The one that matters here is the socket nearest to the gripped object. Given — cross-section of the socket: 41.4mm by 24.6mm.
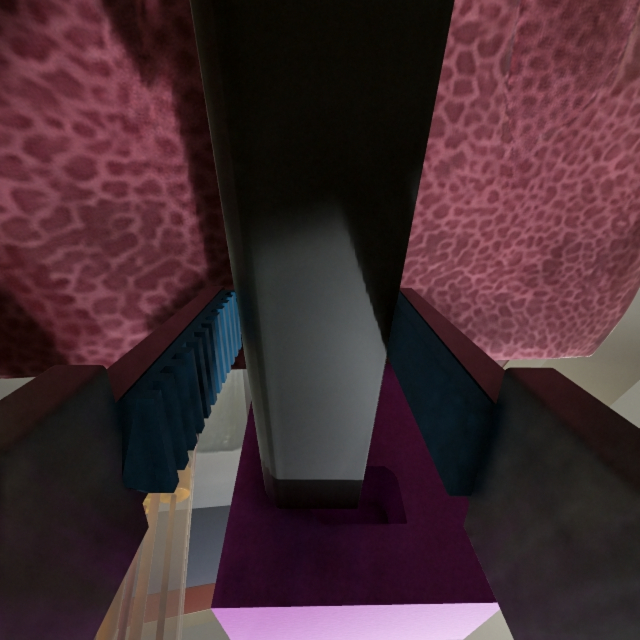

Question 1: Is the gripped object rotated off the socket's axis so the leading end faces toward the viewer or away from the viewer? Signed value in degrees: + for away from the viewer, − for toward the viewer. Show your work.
If it were straight, the gripped object would be seen about 27° from end-on
It's seen about 28° from end-on
Its back end leans 28 - 27 = 1° away from the viewer, so its leading end points toward the viewer
Answer: -1
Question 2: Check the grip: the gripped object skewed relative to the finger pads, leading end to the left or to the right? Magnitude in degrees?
0 degrees
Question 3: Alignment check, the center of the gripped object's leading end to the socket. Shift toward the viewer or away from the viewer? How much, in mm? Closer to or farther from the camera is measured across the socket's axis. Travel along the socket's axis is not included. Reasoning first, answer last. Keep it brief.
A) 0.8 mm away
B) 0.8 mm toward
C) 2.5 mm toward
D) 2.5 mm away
Leading end at x=311, y=482, socket at x=353, y=493
Gap along the axis ≈ 0.2 mm
Pushed straight in, it lands at x=311, y=482
Its miss has a component of 5.6 px away from the viewer
Scale that way ≈ 2.26 px/mm
Offset = 5.6 / 2.26 = 2.5 mm
Answer: C
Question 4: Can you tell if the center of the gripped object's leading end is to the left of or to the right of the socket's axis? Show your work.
Leading end at x=311, y=482, socket at x=353, y=493
Gap along the axis ≈ 0.2 mm
Pushed straight in, it lands at x=311, y=482
Its miss has a component of 43.6 px to the left
Scale that way ≈ 2.26 px/mm
Offset = 43.6 / 2.26 = 19.3 mm
Answer: left
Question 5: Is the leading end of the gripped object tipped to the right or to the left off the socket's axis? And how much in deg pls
0 degrees
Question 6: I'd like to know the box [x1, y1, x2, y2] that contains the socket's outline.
[306, 466, 406, 524]
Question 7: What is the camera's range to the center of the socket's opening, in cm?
16.1 cm
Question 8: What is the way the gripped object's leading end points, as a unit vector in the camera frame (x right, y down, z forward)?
[-0.02, 0.81, 0.58]
